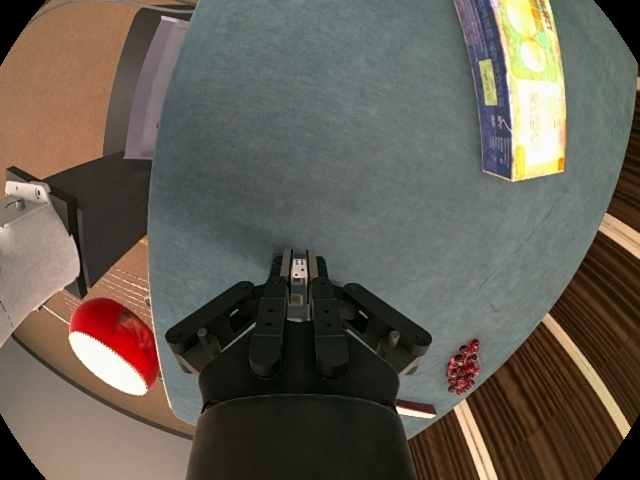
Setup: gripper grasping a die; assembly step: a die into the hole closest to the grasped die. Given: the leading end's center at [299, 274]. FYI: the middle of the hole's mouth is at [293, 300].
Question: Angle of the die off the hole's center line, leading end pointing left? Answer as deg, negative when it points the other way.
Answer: -1
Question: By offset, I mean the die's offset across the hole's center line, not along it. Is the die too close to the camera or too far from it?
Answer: Too far
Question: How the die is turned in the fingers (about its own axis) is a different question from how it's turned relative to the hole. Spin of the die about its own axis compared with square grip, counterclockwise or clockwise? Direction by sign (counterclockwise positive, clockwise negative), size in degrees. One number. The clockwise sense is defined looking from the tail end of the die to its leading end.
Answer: 1
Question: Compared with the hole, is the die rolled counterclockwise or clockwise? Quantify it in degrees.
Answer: counterclockwise, 2 degrees
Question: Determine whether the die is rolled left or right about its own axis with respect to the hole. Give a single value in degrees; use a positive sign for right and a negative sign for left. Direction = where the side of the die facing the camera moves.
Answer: 2
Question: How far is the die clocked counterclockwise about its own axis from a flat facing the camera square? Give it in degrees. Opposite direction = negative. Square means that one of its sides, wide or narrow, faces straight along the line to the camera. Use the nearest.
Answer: 1
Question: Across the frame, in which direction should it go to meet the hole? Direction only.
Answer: left
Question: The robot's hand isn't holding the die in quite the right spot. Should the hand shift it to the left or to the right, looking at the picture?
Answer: It should shift it to the left.
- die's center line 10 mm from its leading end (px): [299, 263]
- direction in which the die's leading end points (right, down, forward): [-0.06, 0.90, 0.44]
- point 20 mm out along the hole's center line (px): [293, 279]
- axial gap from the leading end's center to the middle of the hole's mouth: 20.5 mm
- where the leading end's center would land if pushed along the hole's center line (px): [298, 295]
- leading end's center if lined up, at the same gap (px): [293, 279]
